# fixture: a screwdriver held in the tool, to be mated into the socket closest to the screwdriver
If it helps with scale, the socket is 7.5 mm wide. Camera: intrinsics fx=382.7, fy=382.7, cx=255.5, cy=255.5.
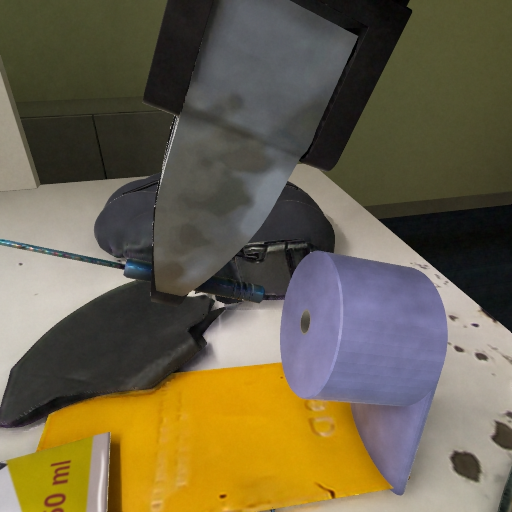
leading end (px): (261, 294)
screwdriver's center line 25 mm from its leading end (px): (189, 280)
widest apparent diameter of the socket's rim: 22 px
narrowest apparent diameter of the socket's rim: 9 px
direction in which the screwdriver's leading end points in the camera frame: [0.93, 0.22, 0.30]
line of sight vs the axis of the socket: 67°
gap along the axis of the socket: 15.4 mm
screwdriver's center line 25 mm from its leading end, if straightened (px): (188, 284)
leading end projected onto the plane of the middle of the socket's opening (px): (303, 300)

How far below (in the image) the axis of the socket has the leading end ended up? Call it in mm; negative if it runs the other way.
-7.0

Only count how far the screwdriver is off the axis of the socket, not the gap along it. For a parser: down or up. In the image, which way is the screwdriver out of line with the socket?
up

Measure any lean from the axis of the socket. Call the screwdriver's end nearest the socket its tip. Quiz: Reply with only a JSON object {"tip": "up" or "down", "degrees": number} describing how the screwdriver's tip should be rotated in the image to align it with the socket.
{"tip": "up", "degrees": 3}

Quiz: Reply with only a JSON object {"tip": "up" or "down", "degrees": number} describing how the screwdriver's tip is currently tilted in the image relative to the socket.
{"tip": "down", "degrees": 3}

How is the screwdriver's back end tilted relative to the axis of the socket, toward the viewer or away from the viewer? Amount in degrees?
3° toward

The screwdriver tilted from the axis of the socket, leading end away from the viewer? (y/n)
yes

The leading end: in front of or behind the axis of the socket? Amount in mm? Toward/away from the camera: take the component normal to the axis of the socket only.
3.6 mm behind

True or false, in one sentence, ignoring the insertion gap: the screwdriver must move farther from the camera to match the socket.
False, it must not move farther from the camera.
